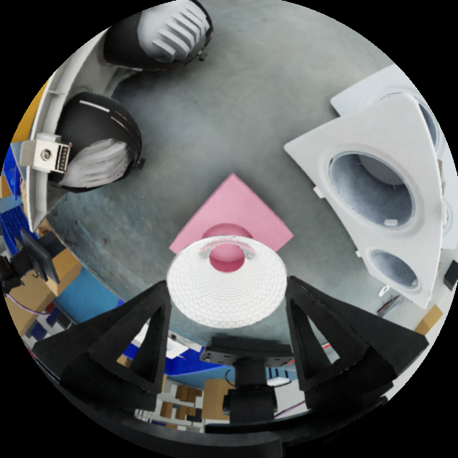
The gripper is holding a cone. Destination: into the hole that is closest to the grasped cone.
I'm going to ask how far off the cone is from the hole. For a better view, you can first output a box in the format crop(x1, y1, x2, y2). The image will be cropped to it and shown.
crop(150, 190, 280, 320)
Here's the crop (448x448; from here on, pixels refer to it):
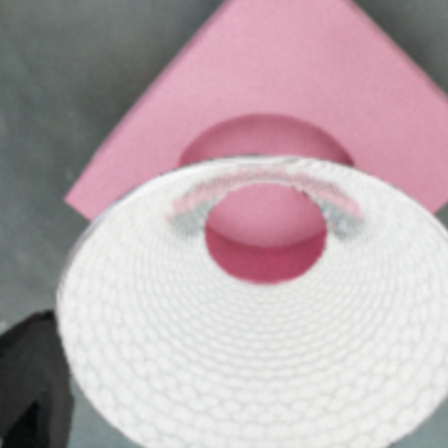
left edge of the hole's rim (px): [168, 198]
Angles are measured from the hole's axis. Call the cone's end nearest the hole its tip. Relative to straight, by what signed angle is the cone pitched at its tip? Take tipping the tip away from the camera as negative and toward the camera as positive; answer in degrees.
-3.6°
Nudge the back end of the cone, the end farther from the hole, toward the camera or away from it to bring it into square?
Away from it
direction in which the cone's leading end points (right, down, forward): [-0.01, -0.34, 0.94]
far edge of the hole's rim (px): [261, 281]
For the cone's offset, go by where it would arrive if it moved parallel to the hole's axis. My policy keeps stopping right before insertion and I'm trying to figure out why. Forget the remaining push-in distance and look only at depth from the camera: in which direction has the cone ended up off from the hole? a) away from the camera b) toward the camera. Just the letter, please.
b
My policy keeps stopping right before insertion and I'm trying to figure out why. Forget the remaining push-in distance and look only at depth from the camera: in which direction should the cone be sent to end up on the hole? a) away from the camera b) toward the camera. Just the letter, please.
a
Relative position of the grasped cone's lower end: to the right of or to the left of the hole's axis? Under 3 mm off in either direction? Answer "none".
none
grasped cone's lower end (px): [265, 235]
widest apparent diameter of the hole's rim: 194 px
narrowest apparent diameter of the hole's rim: 167 px
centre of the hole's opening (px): [265, 204]
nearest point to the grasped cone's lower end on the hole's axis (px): [262, 259]
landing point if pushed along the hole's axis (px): [268, 183]
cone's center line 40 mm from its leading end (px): [266, 353]
